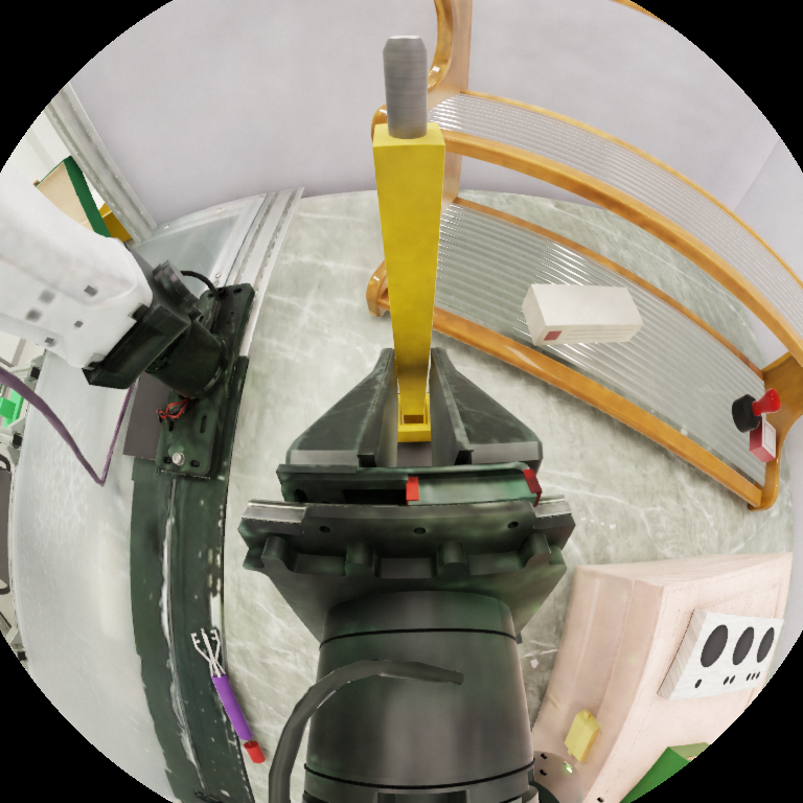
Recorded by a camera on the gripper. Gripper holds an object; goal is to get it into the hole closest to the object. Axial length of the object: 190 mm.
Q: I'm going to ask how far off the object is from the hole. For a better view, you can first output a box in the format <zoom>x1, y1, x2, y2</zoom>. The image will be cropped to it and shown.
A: <zoom>360, 340, 470, 450</zoom>
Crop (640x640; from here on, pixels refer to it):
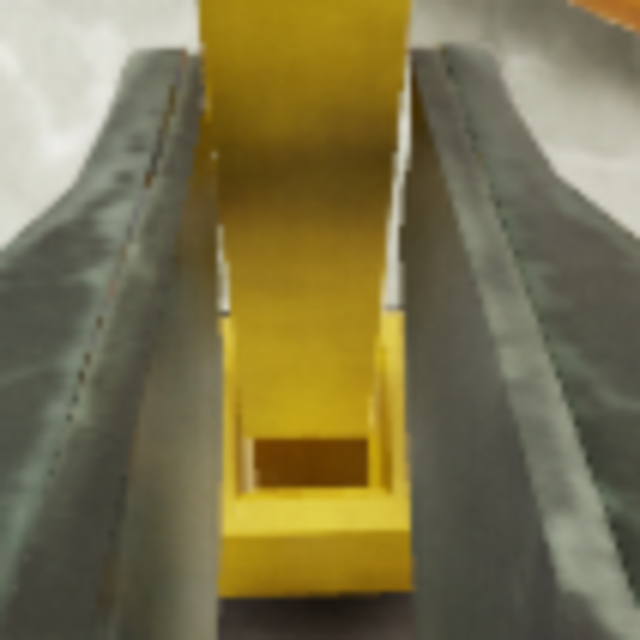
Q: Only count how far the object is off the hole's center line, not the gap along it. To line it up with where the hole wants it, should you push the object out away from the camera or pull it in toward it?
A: Pull in
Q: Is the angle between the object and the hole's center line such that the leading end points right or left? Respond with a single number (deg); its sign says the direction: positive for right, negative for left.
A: 0
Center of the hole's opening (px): (311, 422)
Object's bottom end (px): (305, 384)
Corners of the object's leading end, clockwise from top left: (246, 332), (360, 328), (365, 438), (248, 442)
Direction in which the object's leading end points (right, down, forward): [0.03, 0.35, 0.94]
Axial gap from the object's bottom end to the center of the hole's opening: 4 mm
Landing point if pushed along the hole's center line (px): (305, 397)
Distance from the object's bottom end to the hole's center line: 3 mm
